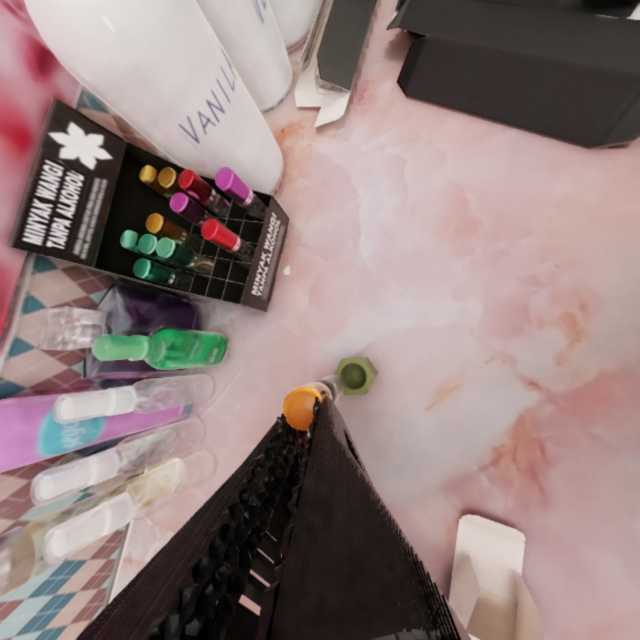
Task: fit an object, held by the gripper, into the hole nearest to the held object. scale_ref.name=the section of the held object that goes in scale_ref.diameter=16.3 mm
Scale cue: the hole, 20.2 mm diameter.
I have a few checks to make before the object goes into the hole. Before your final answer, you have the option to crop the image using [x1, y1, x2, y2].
[290, 340, 390, 440]
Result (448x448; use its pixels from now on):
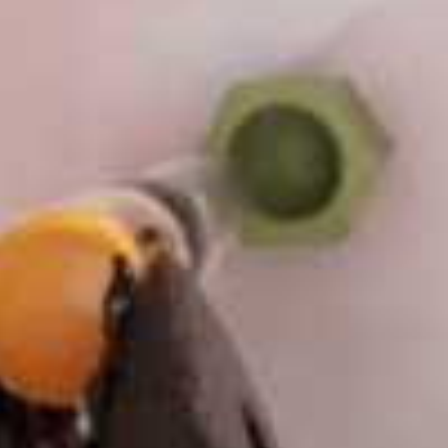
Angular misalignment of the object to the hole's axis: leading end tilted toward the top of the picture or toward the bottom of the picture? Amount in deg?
1° down
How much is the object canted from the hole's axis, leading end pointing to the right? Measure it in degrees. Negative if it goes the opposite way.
-7
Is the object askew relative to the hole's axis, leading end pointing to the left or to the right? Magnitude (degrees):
7° left
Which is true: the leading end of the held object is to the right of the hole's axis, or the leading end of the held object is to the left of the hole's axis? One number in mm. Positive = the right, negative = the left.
-12
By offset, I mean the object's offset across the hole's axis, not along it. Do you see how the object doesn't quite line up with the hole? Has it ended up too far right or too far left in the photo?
It's ended up too far left.
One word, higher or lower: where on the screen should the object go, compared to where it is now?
higher
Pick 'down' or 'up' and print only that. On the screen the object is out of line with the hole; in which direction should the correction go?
up
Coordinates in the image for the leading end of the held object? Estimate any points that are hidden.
[195, 206]
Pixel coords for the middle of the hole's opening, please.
[283, 162]
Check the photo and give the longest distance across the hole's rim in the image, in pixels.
121
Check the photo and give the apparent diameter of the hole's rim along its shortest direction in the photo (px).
114
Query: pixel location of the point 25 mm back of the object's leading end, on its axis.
[170, 224]
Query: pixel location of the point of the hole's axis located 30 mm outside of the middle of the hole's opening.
[245, 178]
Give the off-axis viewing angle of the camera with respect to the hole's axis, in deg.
12
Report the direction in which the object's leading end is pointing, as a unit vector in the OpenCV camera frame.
[0.20, 0.16, 0.97]
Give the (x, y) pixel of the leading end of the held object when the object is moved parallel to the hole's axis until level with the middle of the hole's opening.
[219, 196]
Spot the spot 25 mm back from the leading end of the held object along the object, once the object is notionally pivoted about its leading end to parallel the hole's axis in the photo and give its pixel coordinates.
[149, 226]
